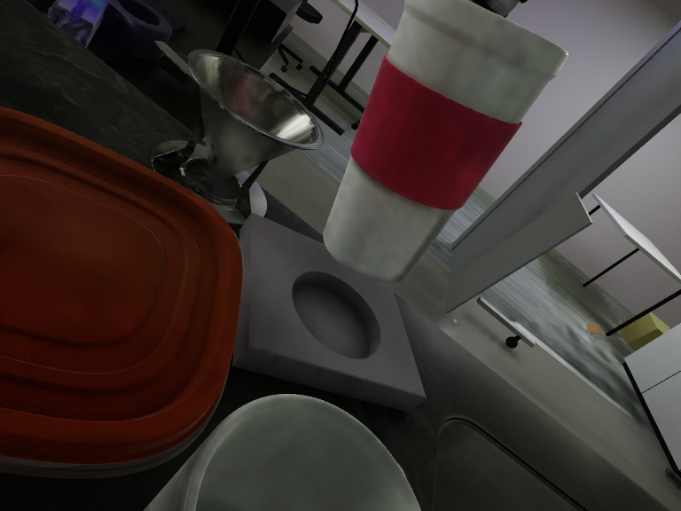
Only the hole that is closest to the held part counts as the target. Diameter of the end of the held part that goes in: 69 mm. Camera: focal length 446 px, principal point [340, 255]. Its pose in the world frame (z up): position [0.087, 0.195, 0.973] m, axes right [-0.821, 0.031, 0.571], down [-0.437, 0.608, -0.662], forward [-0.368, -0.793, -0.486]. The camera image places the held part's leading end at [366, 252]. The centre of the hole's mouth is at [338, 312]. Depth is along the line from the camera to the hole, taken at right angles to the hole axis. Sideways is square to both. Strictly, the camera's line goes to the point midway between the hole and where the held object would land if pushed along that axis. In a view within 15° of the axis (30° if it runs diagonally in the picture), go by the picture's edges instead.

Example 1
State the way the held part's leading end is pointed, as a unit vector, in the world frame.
[-0.22, 0.05, -0.98]
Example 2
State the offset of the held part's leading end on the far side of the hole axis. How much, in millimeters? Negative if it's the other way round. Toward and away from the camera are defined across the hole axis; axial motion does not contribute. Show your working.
Leading end at [366, 252], hole at [338, 312]
Gap along the axis ≈ 36.7 mm
Pushed straight in, it lands at [337, 284]
Its miss has a component of 19.5 px away from the camera
Scale that way ≈ 0.77 px/mm
Offset = 19.5 / 0.77 = 25.3 mm
Final answer: 25.3
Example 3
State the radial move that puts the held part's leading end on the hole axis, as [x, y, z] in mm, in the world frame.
[0.1, 29.0, 0.0]
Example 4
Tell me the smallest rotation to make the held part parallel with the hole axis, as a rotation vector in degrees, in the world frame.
[-3, -12, 0]
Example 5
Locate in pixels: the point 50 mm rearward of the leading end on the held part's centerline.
[398, 192]
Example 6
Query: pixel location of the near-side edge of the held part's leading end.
[348, 271]
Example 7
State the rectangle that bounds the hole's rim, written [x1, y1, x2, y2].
[292, 271, 380, 358]
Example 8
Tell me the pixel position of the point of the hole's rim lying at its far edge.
[356, 291]
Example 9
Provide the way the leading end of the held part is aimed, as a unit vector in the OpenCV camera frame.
[-0.38, 0.77, 0.52]
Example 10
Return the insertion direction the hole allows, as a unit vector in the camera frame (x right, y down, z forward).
[-0.57, 0.66, 0.49]
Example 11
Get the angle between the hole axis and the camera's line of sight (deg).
55°
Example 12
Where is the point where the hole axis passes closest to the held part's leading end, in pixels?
[370, 278]
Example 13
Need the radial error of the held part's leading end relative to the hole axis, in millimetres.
29.0 mm
